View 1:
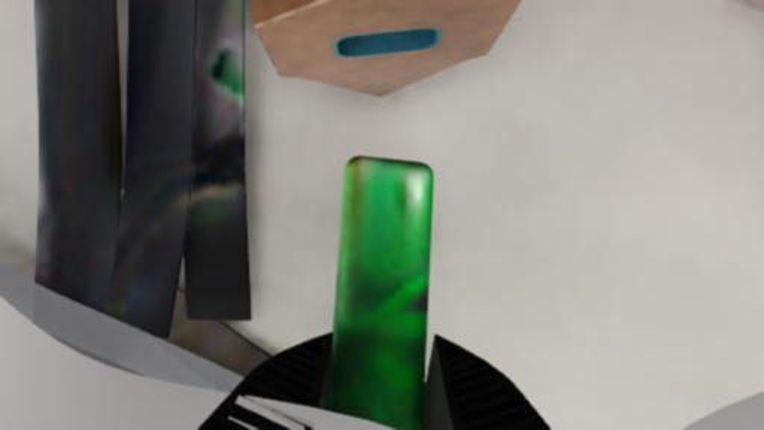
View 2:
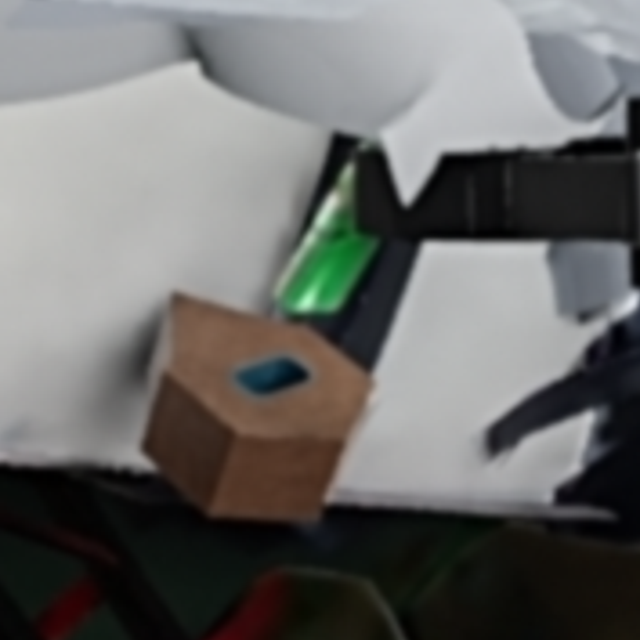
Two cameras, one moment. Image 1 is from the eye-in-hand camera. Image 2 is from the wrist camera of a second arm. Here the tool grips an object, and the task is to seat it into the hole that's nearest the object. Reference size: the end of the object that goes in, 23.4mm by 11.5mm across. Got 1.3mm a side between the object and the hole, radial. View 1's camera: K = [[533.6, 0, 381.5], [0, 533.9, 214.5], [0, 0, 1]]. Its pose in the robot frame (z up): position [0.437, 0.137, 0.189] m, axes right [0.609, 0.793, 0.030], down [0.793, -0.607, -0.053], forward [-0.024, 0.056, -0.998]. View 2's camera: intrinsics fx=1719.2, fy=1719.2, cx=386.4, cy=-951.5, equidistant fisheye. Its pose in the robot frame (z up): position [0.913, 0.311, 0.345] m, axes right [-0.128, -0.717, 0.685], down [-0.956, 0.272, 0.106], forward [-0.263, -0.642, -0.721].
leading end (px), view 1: (389, 160)
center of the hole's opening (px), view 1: (387, 43)
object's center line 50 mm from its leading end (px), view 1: (375, 359)
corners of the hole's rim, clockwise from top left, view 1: (336, 38), (440, 27), (433, 48), (338, 58)
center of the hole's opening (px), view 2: (272, 375)
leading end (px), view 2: (302, 306)
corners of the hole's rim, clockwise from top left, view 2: (228, 373), (287, 354), (316, 377), (257, 398)
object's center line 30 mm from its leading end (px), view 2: (344, 238)
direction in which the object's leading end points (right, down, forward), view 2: [-0.44, 0.88, -0.17]
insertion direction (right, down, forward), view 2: [-0.26, 0.96, -0.10]
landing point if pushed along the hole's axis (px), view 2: (279, 373)
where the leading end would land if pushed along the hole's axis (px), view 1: (375, 44)
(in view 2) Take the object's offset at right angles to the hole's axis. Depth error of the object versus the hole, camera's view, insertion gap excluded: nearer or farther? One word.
farther
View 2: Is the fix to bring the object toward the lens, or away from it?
Toward the lens, 2.5 mm.
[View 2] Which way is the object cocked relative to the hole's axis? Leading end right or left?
left
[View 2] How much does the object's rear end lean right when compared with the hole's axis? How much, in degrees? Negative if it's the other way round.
+10.9
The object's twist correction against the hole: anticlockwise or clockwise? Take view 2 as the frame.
The twist correction is anticlockwise.
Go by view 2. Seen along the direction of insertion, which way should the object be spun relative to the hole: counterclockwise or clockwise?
It should be spun counterclockwise.
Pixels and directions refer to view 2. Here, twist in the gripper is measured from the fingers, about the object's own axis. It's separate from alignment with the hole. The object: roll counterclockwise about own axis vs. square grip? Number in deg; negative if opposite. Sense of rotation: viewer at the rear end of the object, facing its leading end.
-6.7
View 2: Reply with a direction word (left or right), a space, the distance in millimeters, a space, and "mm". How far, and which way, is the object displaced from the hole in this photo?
right 1.8 mm
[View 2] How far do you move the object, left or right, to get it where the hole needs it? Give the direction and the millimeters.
1.8 mm left
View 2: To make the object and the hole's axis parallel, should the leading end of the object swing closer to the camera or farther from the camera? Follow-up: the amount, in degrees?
farther, 5.7 degrees
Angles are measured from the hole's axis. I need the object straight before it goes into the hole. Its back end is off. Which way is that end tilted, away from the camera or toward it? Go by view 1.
Toward the camera.
